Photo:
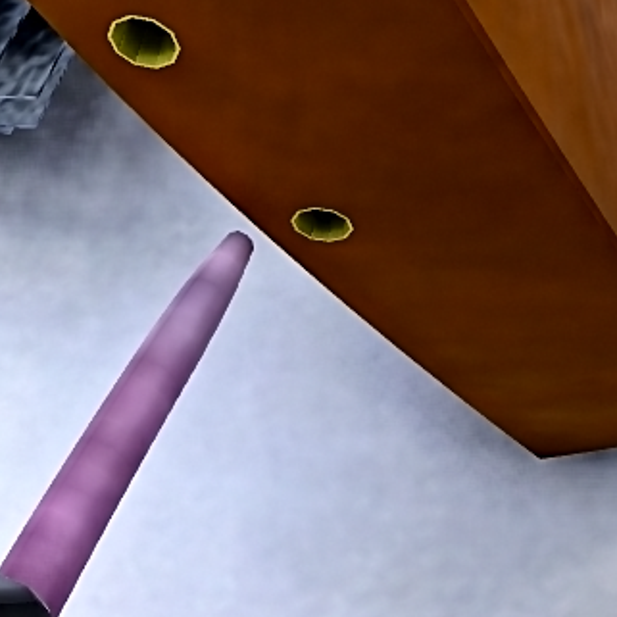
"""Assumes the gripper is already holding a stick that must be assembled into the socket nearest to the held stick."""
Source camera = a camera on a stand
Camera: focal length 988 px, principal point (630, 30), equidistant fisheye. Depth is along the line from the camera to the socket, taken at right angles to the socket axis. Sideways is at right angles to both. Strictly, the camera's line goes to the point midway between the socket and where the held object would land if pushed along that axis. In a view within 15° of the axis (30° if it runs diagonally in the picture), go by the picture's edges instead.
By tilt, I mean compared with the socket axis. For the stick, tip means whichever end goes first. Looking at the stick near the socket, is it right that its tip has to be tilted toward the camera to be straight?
Yes
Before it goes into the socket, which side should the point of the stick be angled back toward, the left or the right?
It should be angled back toward the left.
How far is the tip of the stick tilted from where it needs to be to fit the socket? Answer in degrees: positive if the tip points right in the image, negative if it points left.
+13.4°
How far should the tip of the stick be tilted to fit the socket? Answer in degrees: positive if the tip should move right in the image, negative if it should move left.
-13.4°
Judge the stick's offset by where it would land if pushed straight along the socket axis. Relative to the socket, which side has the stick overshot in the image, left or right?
Left
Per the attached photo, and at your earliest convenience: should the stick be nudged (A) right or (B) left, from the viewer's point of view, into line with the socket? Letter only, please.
A
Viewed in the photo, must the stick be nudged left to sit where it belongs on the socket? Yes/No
No
